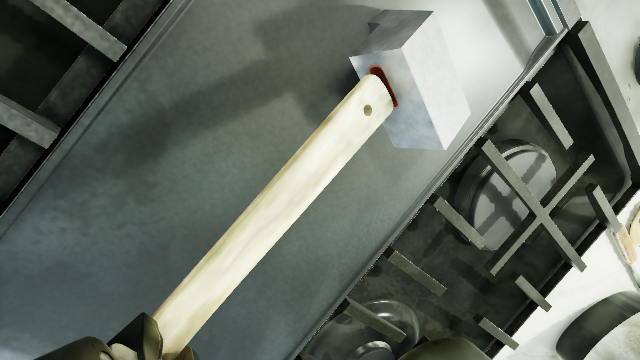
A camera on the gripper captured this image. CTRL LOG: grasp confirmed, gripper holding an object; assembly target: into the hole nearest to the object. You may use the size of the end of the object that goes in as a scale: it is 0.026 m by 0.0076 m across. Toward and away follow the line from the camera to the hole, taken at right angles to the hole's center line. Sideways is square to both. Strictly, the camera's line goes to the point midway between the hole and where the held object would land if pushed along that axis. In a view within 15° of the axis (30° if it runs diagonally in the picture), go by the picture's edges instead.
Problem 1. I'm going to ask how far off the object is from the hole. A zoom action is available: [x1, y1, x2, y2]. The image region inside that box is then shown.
[270, 20, 440, 190]
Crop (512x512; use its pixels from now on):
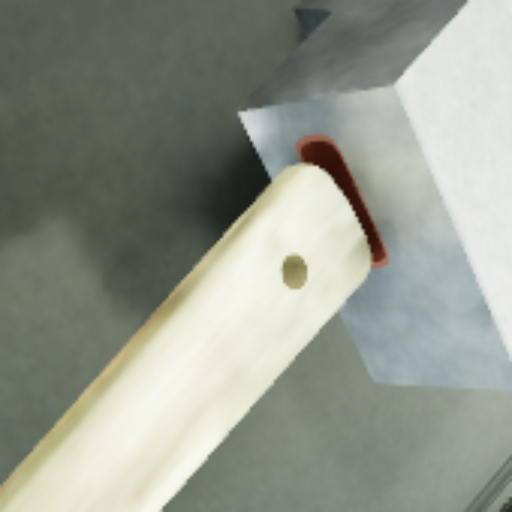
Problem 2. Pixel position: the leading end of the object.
(340, 208)
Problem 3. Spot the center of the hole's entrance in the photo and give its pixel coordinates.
(343, 203)
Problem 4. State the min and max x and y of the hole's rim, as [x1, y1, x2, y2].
[300, 140, 385, 262]
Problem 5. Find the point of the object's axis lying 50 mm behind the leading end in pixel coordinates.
(185, 385)
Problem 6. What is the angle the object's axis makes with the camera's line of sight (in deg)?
50.2°
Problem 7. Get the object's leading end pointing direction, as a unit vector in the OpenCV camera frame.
[0.59, -0.70, 0.42]
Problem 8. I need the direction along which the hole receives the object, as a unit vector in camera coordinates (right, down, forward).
[0.59, -0.69, 0.41]
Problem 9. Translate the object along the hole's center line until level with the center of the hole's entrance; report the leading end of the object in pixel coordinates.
(348, 197)
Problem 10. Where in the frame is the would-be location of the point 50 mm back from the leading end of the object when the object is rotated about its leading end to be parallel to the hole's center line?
(185, 385)
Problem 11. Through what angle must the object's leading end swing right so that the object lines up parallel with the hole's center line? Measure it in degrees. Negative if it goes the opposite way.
0.1
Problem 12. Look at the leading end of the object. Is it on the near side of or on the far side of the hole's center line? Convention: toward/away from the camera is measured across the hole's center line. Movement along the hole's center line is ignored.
Near side
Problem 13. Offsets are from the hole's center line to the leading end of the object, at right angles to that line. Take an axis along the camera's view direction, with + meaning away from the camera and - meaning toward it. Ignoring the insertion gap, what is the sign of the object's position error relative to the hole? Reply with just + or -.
-
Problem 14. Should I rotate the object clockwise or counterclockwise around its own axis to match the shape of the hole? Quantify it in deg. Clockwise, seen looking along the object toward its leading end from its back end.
Clockwise, 6.0°
